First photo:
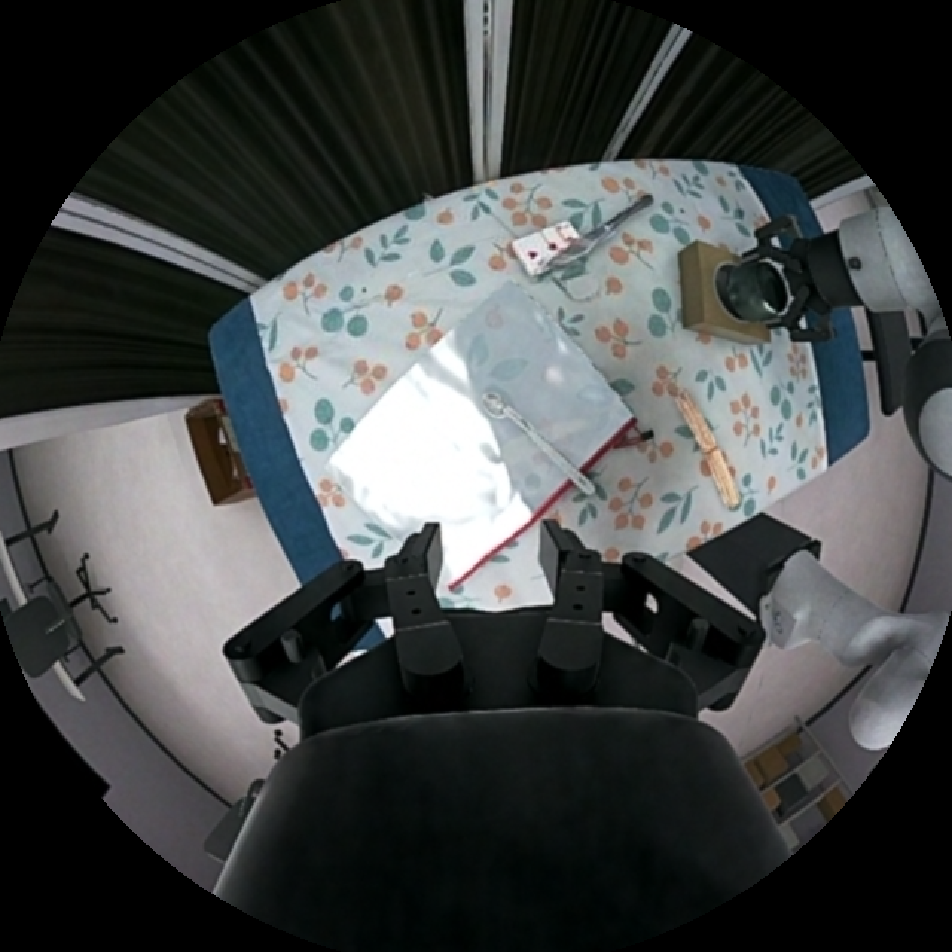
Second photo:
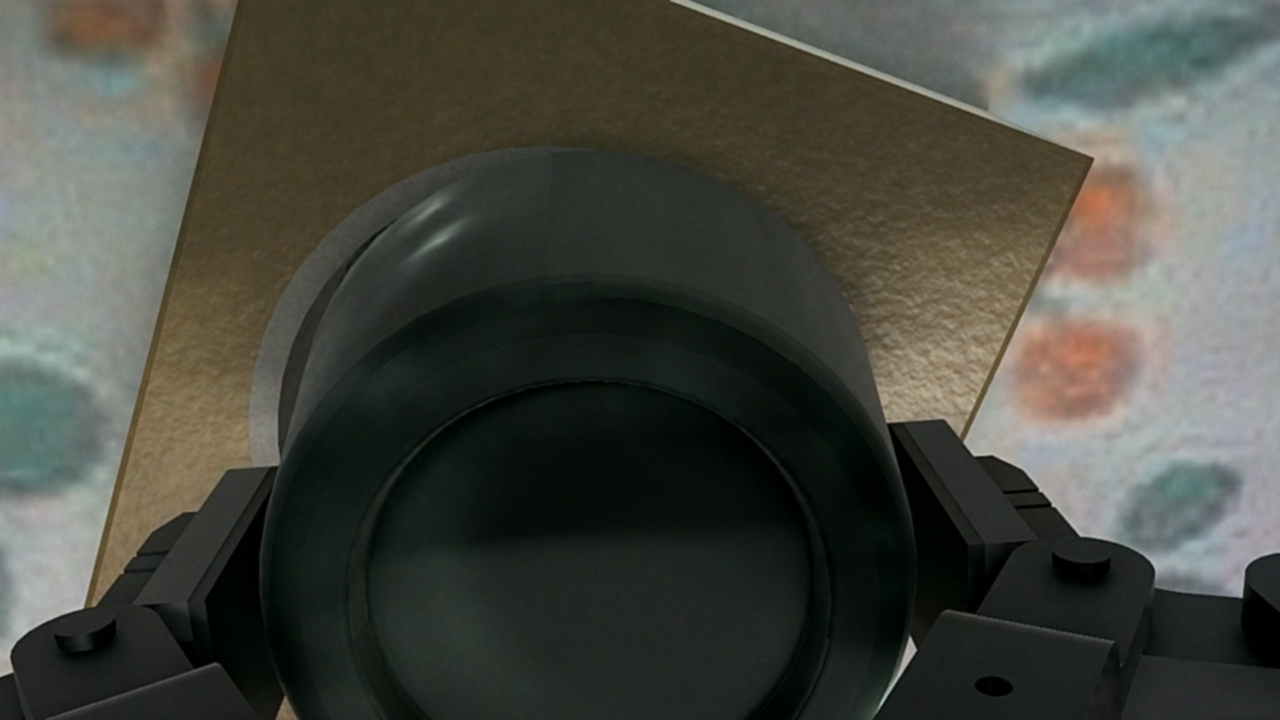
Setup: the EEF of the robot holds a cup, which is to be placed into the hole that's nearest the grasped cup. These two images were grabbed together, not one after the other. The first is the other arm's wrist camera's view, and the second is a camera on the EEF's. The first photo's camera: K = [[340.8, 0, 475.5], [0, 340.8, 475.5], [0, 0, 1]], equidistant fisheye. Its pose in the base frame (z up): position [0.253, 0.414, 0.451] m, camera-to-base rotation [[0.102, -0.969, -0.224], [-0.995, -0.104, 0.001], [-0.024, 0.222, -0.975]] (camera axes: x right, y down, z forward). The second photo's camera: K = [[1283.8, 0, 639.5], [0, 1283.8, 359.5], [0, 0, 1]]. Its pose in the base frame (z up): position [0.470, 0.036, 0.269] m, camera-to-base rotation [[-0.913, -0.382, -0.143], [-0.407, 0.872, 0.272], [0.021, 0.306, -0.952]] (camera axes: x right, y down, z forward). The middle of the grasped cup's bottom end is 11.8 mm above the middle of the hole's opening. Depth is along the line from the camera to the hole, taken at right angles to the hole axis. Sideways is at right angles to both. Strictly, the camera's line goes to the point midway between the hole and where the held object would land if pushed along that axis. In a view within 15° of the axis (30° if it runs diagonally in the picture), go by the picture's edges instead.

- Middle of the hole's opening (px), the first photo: x=737, y=291
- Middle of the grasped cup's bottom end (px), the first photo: x=747, y=293
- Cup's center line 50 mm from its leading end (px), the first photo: x=773, y=286
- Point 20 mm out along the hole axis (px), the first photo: x=747, y=288
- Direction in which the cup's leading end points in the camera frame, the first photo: [-0.01, -0.23, 0.97]
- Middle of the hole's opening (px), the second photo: x=551, y=446
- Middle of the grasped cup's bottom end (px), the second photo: x=590, y=439
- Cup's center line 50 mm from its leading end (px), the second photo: x=591, y=612
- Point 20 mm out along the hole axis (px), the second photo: x=544, y=503
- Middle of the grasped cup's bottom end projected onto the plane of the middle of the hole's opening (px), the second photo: x=592, y=409
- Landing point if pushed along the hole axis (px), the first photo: x=741, y=295

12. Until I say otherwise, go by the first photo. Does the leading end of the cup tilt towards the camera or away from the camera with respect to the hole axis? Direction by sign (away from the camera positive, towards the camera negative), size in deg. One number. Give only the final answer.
-2

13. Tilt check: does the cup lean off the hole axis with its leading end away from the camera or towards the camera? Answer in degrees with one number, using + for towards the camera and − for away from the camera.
2

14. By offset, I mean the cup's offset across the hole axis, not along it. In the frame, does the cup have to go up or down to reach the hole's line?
It has to go up in the frame.

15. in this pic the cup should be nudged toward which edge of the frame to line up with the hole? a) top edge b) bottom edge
a

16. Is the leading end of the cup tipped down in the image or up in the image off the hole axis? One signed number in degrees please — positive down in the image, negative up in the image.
-1

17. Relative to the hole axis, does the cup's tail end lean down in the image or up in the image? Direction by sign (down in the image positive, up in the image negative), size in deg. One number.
1

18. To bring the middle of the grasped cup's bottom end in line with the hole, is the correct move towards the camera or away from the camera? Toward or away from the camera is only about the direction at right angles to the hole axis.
Towards

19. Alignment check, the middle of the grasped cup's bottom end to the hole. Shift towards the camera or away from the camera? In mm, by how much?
Towards, 4.8 mm
